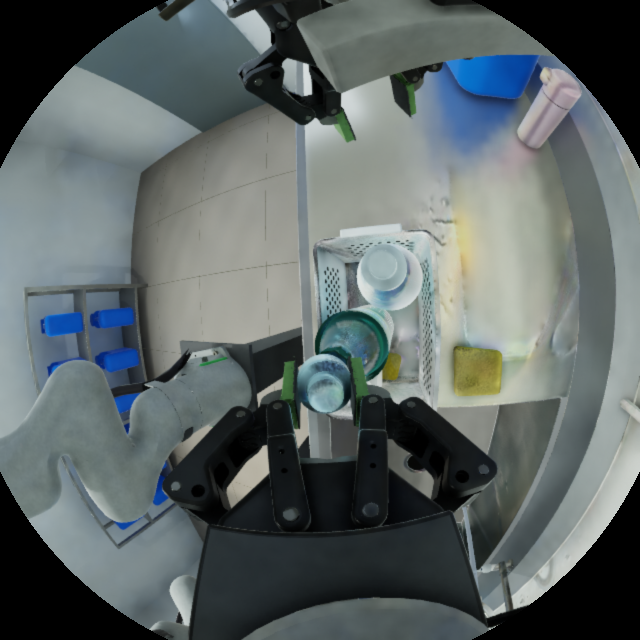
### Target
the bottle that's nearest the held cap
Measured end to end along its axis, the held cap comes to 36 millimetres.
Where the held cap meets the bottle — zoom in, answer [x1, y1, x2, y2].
[260, 300, 390, 430]
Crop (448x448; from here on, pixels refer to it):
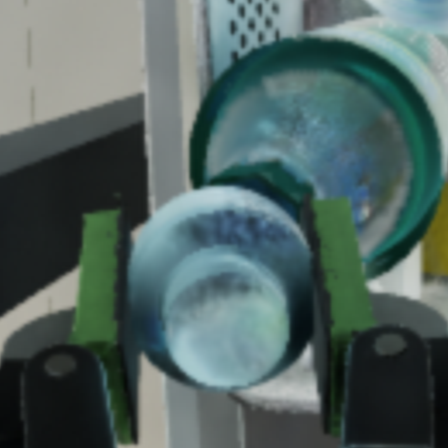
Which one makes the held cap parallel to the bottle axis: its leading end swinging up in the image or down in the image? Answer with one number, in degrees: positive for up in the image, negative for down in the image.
5
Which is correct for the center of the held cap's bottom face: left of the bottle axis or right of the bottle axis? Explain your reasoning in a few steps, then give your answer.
Leading end at (220,274), bottle at (245,234)
Gap along the axis ≈ 28.8 mm
Pushed straight on, it lands at (260,232)
Its miss has a component of 14.6 px right
Scale that way ≈ 4.31 px/mm
Offset = 14.6 / 4.31 = 3.4 mm
So: Right
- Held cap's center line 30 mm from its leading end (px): (226,321)
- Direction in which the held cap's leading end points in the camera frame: [-0.01, -0.01, 1.00]
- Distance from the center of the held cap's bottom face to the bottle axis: 3.5 mm
